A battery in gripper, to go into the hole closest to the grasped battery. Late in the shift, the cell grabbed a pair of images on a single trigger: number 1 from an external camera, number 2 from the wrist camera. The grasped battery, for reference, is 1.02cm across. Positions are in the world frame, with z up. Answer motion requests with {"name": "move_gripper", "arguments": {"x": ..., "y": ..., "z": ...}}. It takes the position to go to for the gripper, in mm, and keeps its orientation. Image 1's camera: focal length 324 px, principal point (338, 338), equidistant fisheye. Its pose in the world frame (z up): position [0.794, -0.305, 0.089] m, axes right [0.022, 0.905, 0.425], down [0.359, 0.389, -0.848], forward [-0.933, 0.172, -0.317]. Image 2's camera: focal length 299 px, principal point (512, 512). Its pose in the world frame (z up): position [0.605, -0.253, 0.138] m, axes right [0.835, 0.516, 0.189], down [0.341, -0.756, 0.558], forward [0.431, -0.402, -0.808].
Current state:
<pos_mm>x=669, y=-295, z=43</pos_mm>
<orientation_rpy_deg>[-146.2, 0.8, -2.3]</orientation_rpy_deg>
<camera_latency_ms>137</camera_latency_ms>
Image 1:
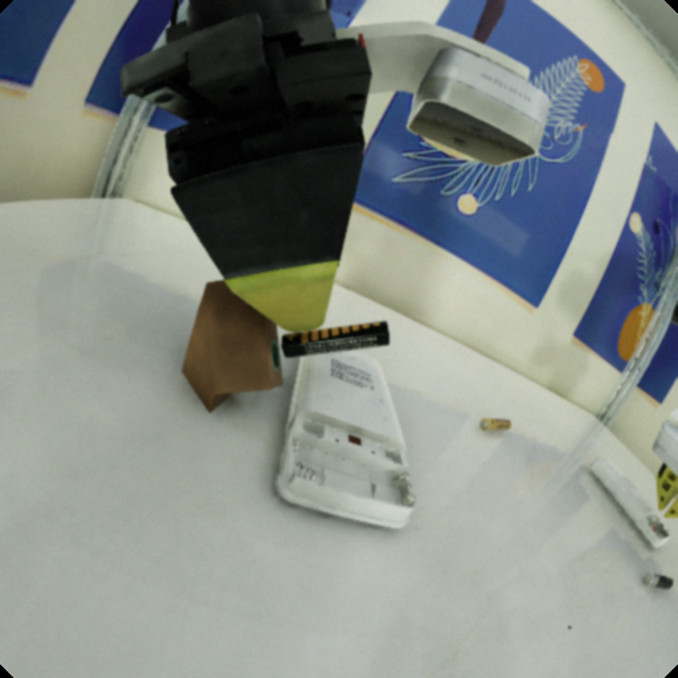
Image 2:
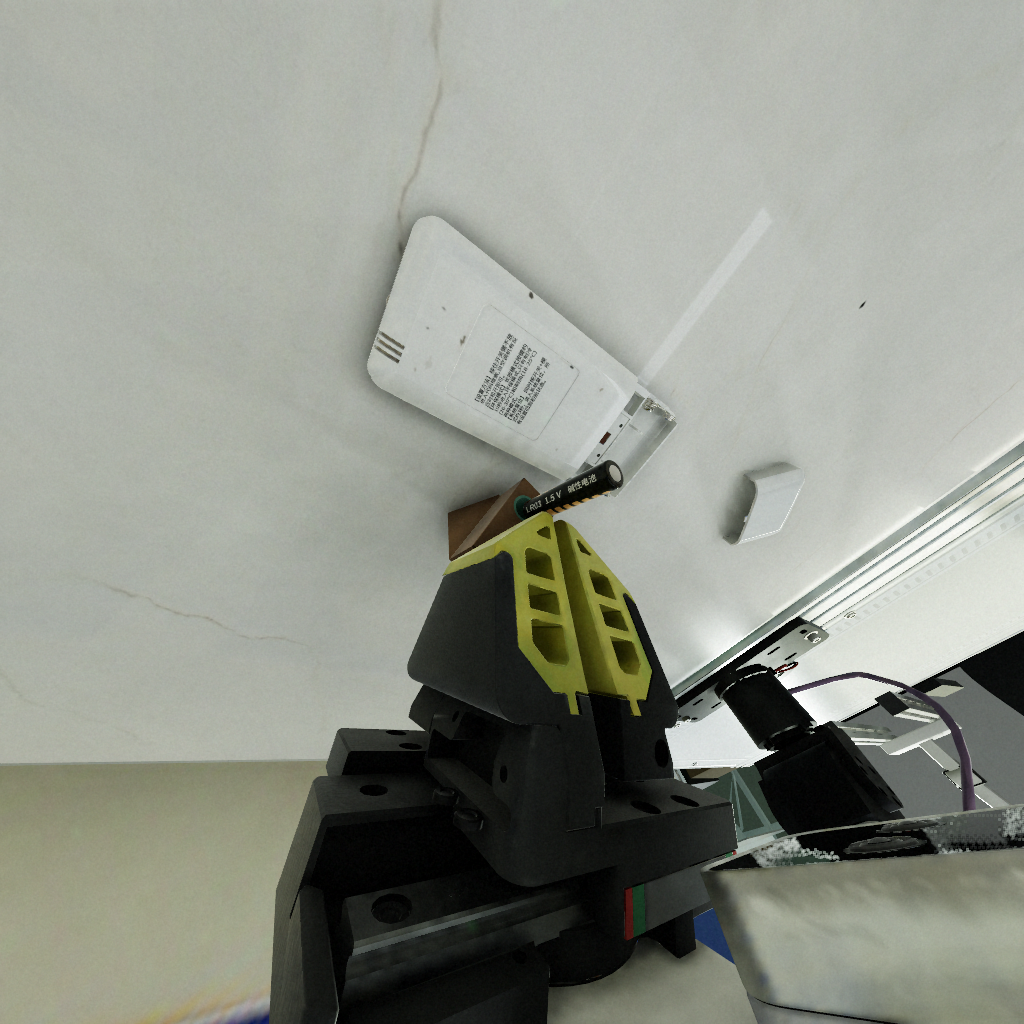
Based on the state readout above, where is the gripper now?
x=669, y=-295, z=43
